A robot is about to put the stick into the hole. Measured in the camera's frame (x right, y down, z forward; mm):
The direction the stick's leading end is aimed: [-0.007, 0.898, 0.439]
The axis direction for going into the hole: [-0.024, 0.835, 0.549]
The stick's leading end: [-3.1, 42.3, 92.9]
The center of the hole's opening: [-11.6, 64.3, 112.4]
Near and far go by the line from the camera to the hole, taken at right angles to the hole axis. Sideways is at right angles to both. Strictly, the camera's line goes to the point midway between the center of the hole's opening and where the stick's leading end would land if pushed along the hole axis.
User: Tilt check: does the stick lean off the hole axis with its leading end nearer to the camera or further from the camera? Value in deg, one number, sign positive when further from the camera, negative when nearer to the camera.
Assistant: -7
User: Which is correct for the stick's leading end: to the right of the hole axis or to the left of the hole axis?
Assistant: right
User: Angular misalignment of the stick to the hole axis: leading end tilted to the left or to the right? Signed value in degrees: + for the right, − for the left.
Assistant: 0
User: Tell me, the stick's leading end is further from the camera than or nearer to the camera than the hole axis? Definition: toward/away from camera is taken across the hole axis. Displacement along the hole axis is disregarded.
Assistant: nearer
